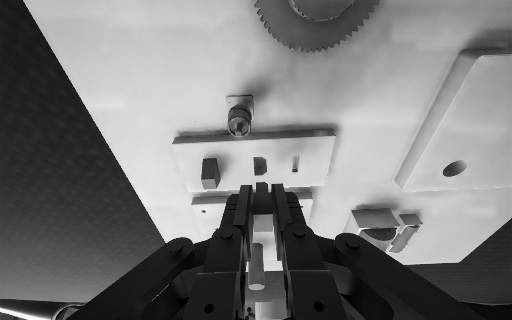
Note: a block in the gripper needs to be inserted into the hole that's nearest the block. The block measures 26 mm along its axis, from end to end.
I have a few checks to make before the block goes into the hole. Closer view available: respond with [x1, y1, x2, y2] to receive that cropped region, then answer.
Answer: [220, 150, 320, 250]
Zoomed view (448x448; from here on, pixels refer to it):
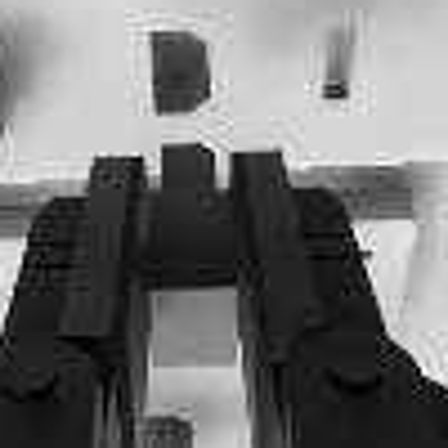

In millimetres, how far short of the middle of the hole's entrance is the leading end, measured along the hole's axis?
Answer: 20.8 mm

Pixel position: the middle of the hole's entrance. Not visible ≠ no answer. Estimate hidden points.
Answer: [181, 74]

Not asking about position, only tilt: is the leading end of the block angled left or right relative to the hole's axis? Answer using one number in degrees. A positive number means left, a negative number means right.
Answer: -1.5

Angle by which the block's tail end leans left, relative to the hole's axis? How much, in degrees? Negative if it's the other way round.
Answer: +1.5

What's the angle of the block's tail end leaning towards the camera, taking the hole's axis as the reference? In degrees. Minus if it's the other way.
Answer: -6.0

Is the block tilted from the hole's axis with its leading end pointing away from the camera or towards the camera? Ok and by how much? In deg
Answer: towards, 6.0°

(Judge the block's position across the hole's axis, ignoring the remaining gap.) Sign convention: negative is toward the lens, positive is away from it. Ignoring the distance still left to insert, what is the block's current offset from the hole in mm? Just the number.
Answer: 3.8

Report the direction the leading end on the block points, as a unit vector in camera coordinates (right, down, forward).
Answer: [0.00, -0.70, 0.72]

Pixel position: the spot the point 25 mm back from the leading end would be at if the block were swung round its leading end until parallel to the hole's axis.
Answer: [197, 312]

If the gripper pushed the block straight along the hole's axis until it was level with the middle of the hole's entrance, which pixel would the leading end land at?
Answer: [183, 90]

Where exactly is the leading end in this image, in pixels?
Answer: [188, 177]

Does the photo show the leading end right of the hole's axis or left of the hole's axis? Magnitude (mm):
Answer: right, 0.1 mm
